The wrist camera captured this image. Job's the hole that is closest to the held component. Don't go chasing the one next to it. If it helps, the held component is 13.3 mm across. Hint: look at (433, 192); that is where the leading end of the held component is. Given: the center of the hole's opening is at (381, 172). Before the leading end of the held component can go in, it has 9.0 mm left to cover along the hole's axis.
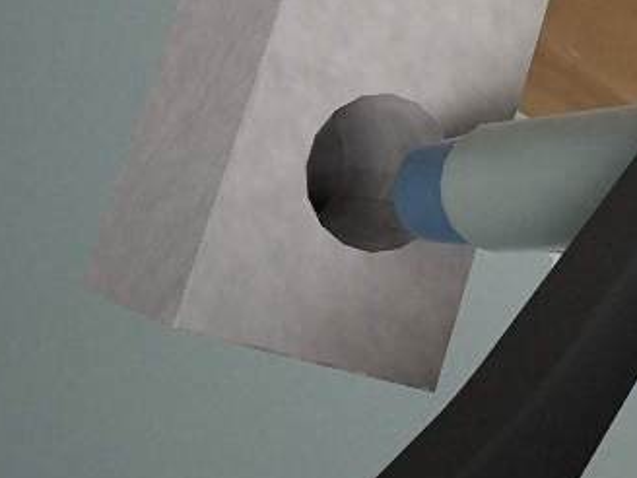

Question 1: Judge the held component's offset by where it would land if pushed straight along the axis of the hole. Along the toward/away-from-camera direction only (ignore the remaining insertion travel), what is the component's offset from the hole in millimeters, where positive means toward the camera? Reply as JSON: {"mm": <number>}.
{"mm": -2}

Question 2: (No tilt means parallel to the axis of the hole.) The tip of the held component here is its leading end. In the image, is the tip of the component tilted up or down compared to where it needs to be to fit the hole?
down

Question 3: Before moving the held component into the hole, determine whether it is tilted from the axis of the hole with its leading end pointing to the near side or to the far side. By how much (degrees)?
Near side, 10.2°

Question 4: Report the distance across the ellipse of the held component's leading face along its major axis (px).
100 px

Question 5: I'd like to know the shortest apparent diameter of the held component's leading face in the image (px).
79 px

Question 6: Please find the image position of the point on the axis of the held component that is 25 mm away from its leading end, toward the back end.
(589, 179)

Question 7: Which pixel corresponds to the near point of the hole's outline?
(306, 163)

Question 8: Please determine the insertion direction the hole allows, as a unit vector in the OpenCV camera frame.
[-0.55, 0.03, 0.83]

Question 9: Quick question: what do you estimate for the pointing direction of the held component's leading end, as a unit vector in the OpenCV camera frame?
[-0.70, 0.13, 0.70]

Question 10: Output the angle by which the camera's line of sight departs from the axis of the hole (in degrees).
24.4°

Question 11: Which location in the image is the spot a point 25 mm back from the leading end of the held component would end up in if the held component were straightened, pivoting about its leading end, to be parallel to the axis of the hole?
(550, 208)

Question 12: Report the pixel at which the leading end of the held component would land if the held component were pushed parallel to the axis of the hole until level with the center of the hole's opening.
(398, 188)

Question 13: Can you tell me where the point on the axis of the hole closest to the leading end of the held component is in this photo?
(415, 176)
